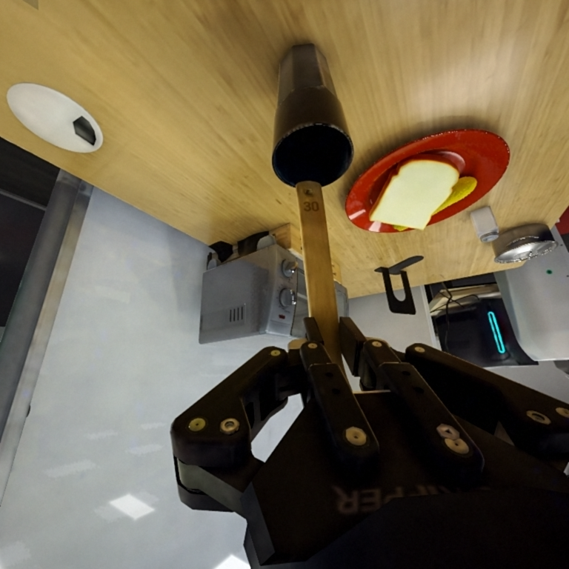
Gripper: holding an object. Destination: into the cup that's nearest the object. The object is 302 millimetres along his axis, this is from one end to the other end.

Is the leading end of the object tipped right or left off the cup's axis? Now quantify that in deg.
left, 1 deg
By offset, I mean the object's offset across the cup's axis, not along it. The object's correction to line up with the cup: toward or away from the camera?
Toward
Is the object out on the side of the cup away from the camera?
Yes
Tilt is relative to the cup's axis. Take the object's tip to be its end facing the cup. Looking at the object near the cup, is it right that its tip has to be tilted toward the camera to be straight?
Yes
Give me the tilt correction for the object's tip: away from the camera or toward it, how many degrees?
Toward the camera, 7°
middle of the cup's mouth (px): (312, 161)
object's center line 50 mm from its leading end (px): (311, 224)
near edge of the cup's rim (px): (309, 126)
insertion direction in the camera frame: [-0.04, -0.94, 0.34]
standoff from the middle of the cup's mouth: 16.6 mm
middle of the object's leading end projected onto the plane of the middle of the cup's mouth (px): (306, 170)
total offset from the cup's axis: 11.7 mm
